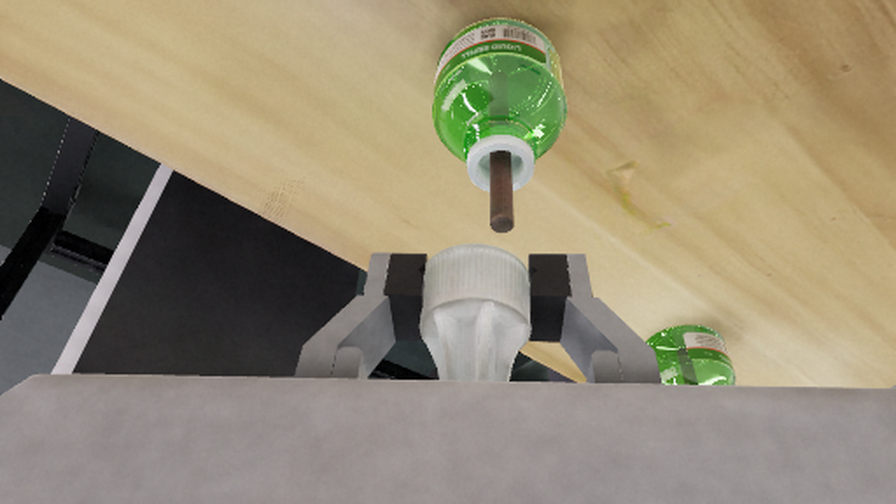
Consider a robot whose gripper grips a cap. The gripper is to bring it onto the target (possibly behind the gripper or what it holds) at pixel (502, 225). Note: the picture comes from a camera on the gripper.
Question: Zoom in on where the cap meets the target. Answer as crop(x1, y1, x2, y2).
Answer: crop(360, 180, 550, 370)
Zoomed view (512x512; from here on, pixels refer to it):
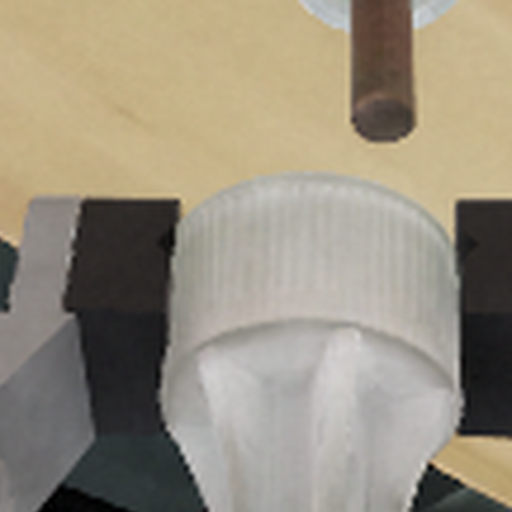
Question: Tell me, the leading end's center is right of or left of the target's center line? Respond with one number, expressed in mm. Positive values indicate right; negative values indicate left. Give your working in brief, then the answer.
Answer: Leading end at (311, 266), target at (383, 123)
Gap along the axis ≈ 18.0 mm
Pushed straight on, it lands at (312, 133)
Its miss has a component of 70.8 px left
Scale that way ≈ 9.53 px/mm
Offset = 70.8 / 9.53 = 7.4 mm
=> -7.4
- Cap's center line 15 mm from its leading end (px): (309, 392)
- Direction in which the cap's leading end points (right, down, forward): [0.04, -0.75, 0.67]
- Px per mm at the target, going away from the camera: 6.6
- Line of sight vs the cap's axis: 51 deg
